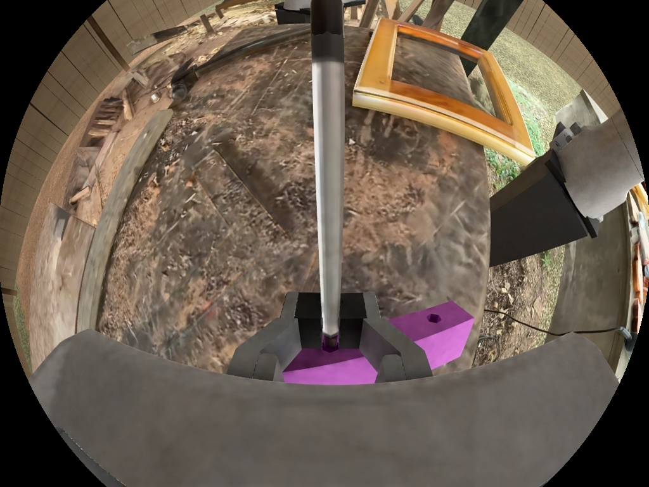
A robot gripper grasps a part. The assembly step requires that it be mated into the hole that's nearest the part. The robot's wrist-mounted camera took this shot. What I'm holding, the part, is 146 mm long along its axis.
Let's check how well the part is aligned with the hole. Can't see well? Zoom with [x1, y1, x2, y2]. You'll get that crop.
[280, 270, 380, 370]
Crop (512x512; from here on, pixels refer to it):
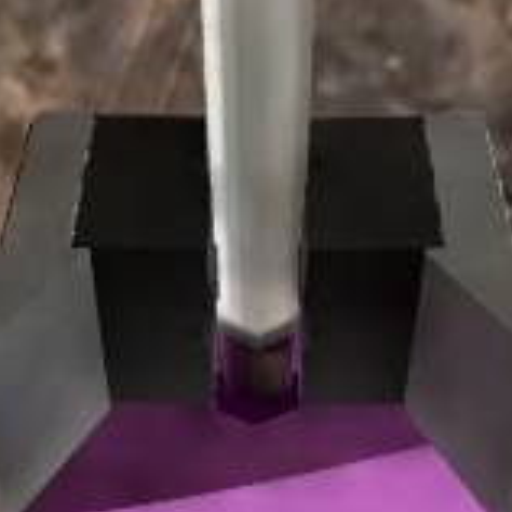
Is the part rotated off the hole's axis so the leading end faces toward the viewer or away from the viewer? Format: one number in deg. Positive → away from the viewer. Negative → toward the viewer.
17
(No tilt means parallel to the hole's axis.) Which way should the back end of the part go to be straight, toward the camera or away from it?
Away from the camera, by 17°.
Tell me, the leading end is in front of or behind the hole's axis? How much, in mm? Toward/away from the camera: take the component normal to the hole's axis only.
0 mm
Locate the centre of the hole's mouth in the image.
(256, 389)
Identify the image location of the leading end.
(258, 378)
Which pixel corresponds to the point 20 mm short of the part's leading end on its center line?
(258, 268)
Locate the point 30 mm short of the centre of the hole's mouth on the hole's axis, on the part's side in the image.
(246, 141)
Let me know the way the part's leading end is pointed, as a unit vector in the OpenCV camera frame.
[0.02, 0.81, 0.58]
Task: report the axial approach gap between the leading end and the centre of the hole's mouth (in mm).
1 mm
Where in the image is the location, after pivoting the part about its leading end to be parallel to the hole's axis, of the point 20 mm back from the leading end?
(252, 219)
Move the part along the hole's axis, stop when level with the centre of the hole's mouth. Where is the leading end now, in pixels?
(259, 388)
